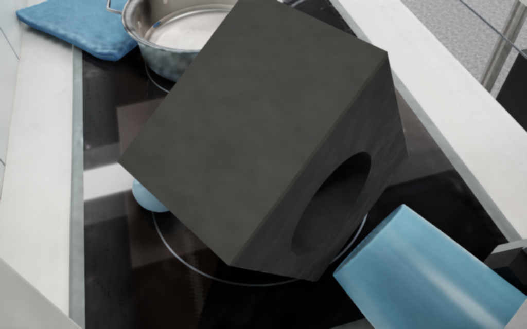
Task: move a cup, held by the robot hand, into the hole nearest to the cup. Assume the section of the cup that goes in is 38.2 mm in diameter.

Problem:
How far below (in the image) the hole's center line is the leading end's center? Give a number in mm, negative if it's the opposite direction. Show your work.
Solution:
Leading end at (367, 239), hole at (333, 205)
Gap along the axis ≈ 14.3 mm
Pushed straight in, it lands at (331, 213)
Its miss has a component of 7.0 px toward the bottom of the picture
Scale that way ≈ 3.05 px/mm
Offset = 7.0 / 3.05 = 2.3 mm
So: 2.3

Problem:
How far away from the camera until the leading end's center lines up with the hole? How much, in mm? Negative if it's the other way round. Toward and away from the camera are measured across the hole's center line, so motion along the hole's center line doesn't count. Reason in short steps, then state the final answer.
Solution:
Leading end at (367, 239), hole at (333, 205)
Gap along the axis ≈ 14.3 mm
Pushed straight in, it lands at (331, 213)
Its miss has a component of 3.6 px further from the camera
Scale that way ≈ 0.9 px/mm
Offset = 3.6 / 0.9 = 4.0 mm
So: -4.0

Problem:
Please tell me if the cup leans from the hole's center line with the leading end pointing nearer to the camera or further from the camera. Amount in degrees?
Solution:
Nearer, 14°

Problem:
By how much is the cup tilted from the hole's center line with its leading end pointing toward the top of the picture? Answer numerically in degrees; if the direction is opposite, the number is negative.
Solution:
9

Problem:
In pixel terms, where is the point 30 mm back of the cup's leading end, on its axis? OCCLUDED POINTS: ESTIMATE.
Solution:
(442, 311)

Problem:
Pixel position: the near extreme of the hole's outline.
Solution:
(315, 192)

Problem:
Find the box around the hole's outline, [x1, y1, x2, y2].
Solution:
[291, 151, 371, 255]

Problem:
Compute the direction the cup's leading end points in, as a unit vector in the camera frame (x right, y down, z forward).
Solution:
[-0.69, -0.69, 0.23]

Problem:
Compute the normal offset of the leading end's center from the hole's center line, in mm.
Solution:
4.6 mm
